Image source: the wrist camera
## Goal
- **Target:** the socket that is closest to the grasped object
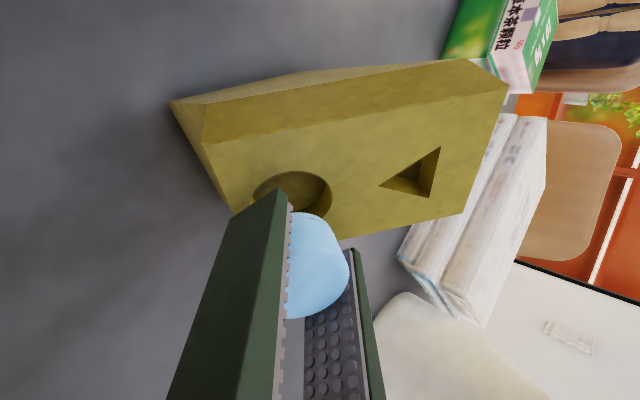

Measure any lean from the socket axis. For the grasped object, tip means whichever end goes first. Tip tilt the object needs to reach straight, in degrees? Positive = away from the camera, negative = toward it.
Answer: -11°
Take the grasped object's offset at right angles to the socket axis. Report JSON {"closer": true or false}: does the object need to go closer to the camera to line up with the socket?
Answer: {"closer": true}
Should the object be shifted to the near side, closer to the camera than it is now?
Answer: Yes
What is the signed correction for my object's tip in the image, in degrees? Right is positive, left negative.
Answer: 5°
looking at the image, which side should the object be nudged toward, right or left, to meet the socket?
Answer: right
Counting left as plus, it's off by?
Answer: 3 mm
